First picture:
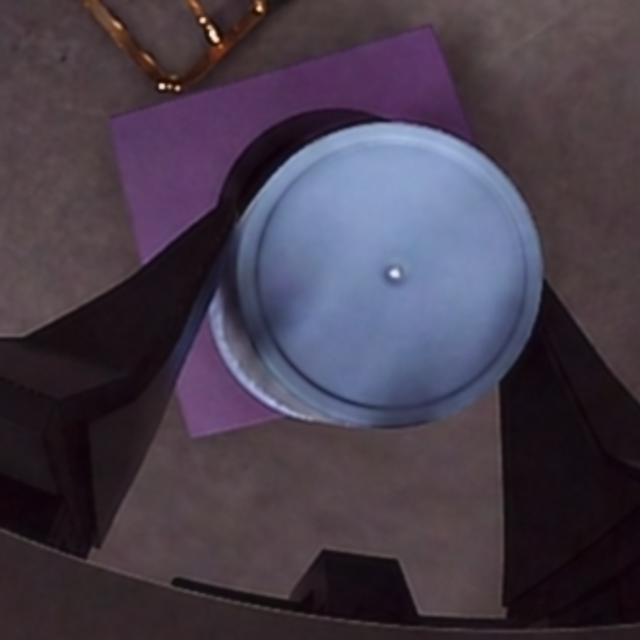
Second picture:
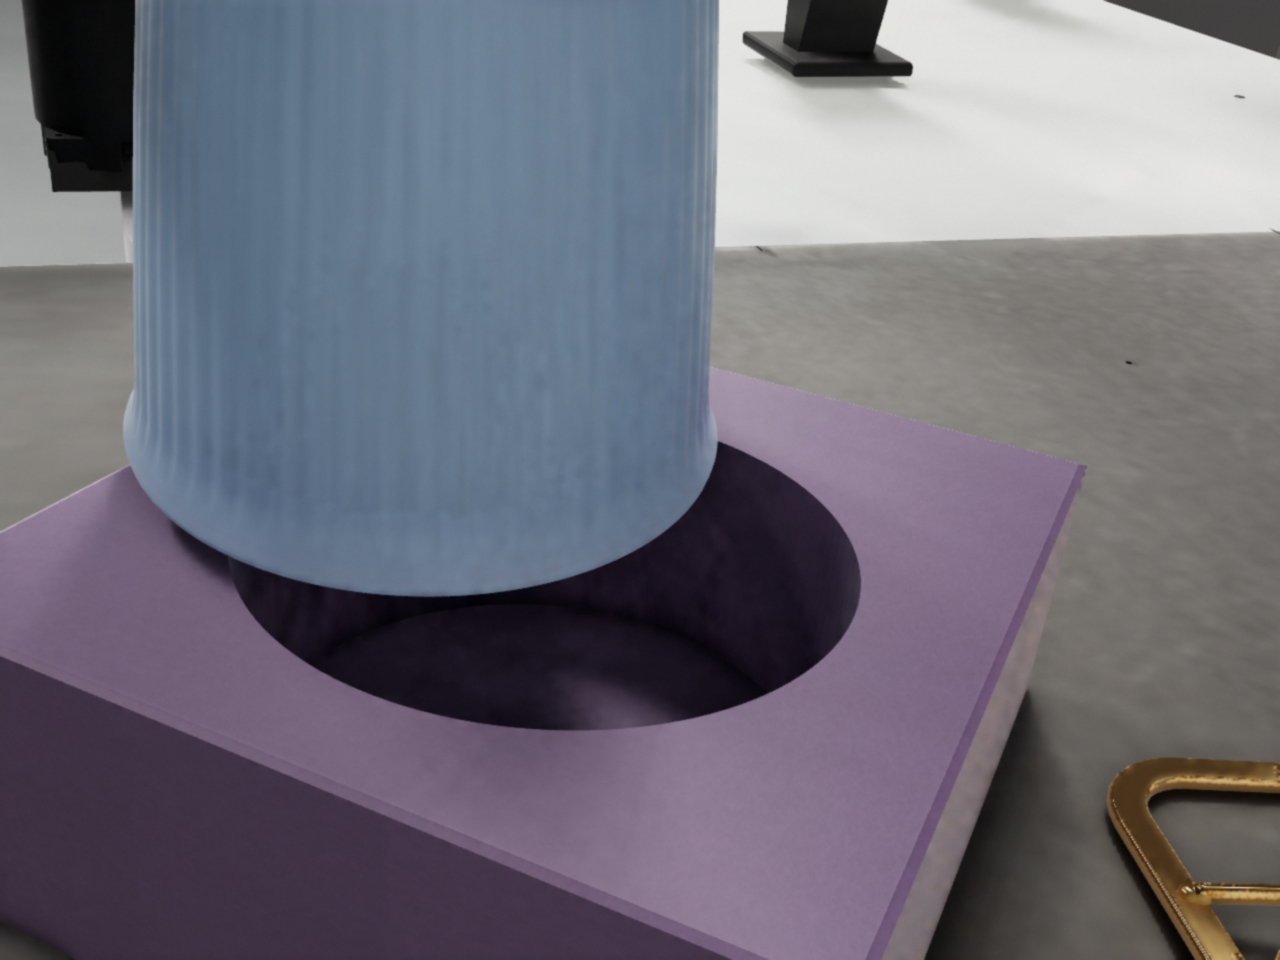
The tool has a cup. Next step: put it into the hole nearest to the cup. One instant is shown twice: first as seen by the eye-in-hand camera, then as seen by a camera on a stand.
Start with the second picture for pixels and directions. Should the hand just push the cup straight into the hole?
Not yet. Tilt the cup's back end 6° farther from the camera, pivoting on its bottom. Shift the cup 18 mm right and 19 mm closer to the camera. Then push it straight in.
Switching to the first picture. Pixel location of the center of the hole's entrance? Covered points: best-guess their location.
(336, 225)
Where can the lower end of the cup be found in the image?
(335, 299)
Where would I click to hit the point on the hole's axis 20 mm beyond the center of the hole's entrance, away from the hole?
(337, 220)
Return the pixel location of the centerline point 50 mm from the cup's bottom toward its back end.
(353, 291)
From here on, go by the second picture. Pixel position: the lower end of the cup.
(429, 417)
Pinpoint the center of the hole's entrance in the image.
(551, 536)
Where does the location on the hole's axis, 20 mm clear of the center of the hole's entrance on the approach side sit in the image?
(560, 404)
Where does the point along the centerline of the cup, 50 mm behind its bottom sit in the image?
(435, 80)
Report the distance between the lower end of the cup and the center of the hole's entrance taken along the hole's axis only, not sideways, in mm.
8 mm
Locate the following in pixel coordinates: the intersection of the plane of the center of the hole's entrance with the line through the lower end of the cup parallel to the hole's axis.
(428, 467)
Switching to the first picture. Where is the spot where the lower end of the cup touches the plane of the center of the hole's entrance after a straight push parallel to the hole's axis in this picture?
(335, 298)
